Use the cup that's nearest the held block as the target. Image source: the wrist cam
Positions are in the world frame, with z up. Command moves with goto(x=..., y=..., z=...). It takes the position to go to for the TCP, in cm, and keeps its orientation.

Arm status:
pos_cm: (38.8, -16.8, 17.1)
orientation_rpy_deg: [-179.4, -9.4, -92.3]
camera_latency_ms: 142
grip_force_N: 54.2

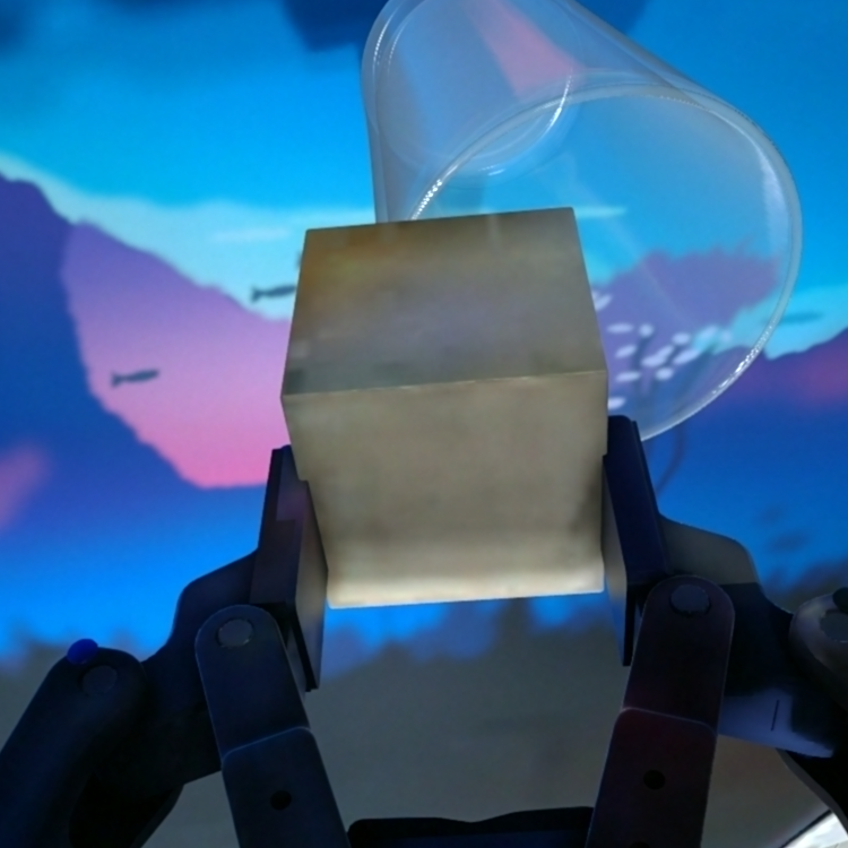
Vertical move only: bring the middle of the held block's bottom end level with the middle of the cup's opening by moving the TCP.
goto(x=38.8, y=-16.8, z=16.5)
